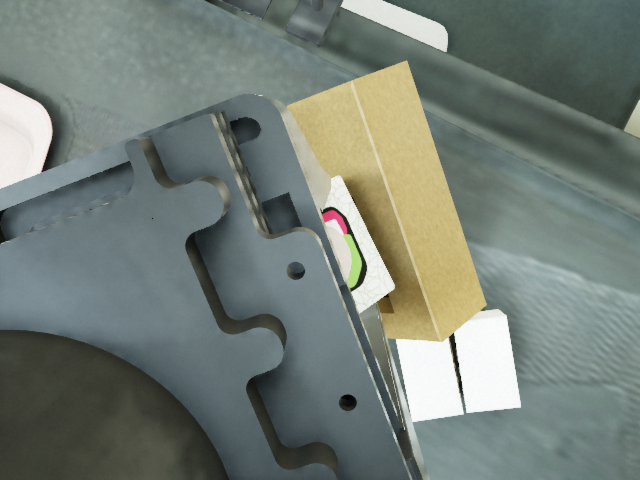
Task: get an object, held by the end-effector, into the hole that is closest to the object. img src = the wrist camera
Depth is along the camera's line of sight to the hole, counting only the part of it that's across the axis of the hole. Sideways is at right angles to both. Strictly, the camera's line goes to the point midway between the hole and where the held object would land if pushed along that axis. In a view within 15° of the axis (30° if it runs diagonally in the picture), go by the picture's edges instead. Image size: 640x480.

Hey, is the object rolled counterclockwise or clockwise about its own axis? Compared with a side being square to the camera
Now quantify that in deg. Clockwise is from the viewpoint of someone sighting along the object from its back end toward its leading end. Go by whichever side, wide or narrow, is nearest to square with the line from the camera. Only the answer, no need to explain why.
clockwise, 6.1 degrees
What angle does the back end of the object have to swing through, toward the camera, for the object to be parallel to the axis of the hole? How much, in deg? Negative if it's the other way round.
-1.1
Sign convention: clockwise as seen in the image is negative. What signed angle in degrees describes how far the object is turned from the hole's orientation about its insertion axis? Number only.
10.0
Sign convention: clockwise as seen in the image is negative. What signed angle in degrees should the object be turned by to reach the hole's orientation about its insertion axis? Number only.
-10.0
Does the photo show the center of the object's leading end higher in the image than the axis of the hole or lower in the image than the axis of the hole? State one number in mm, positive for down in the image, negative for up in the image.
-5.2
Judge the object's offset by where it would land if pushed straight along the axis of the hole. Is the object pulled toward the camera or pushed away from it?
pulled
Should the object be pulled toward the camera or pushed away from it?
pushed
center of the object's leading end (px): (346, 239)
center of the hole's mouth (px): (348, 258)
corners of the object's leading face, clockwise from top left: (299, 195), (339, 174), (396, 287), (351, 299)
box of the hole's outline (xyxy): [304, 196, 395, 313]
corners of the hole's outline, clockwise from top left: (304, 205), (353, 196), (395, 313), (344, 312)
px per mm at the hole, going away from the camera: 2.0
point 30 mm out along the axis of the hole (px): (279, 300)
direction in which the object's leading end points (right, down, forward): [0.68, -0.39, 0.62]
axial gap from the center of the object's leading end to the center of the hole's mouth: 3.3 mm
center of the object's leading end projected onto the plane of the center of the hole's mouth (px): (353, 235)
